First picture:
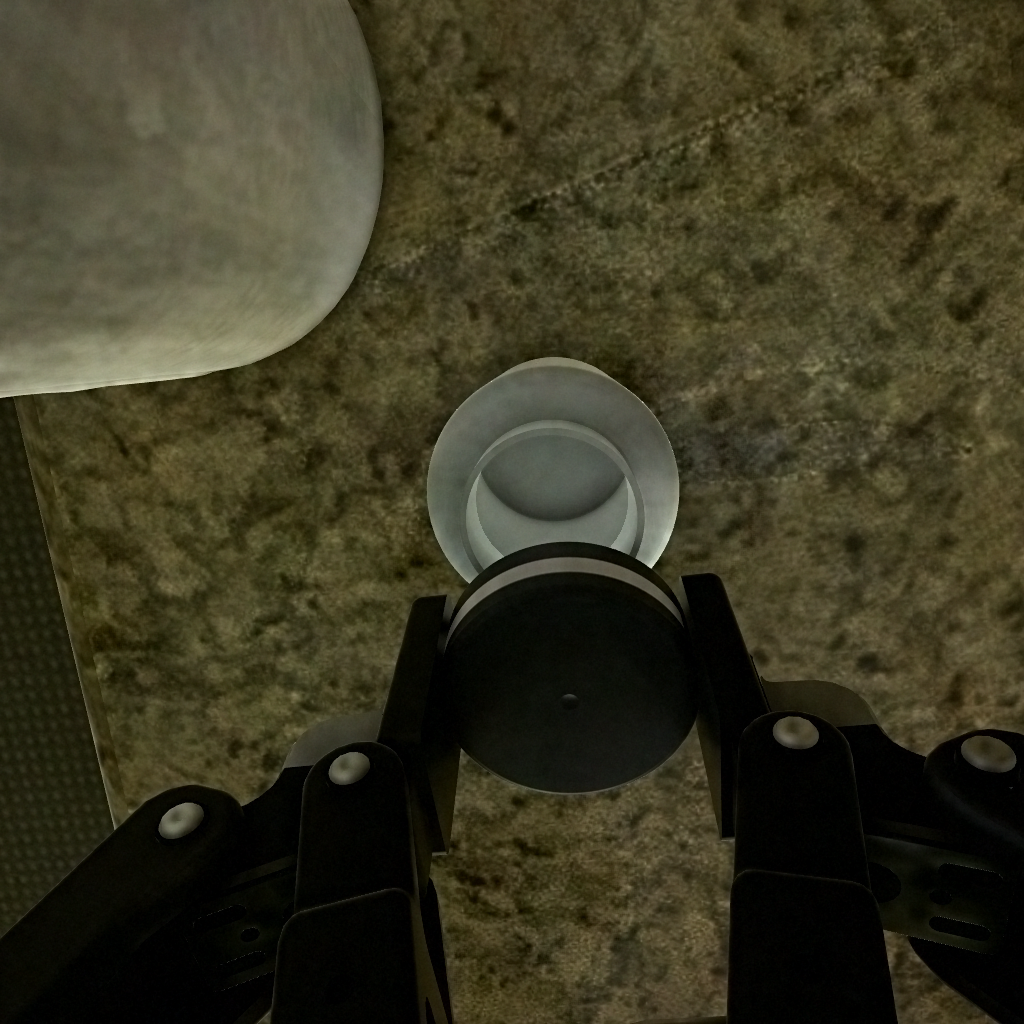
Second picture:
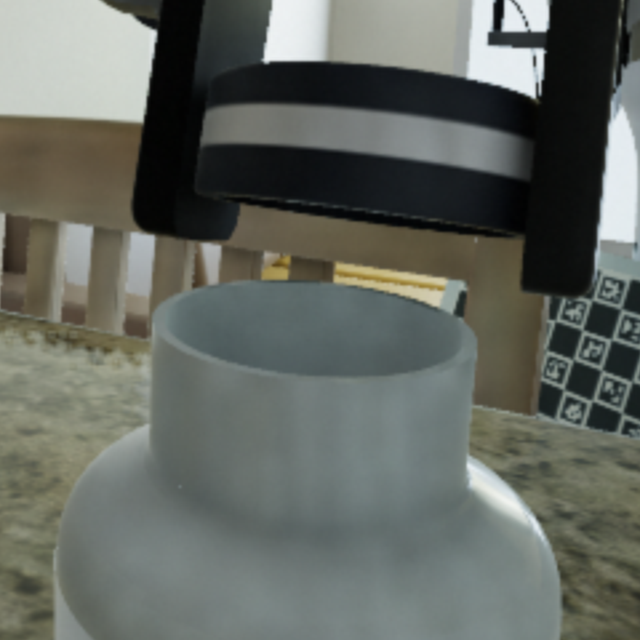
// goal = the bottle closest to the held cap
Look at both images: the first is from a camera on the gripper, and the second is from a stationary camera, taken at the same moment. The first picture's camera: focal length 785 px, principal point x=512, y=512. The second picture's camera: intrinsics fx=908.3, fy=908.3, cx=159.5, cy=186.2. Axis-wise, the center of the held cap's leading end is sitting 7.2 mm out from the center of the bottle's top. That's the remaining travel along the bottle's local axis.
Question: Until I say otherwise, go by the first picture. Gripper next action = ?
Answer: Tilt the held cap's rear end 14° toward the camera, pivoting on its leading end. Move the held cap 2 mm left and 20 mm toward the camera. Then guide it straight on.
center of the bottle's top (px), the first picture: x=551, y=520
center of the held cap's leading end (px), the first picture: x=567, y=644
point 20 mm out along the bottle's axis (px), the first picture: x=550, y=551
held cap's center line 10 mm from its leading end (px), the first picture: x=568, y=683
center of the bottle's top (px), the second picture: x=310, y=322
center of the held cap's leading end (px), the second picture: x=360, y=216
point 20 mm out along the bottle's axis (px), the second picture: x=321, y=122
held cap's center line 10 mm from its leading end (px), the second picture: x=371, y=133
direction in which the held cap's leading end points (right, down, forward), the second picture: [-0.14, 0.99, -0.04]
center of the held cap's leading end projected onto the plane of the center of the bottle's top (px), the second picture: x=356, y=276
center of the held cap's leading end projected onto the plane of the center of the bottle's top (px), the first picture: x=566, y=629
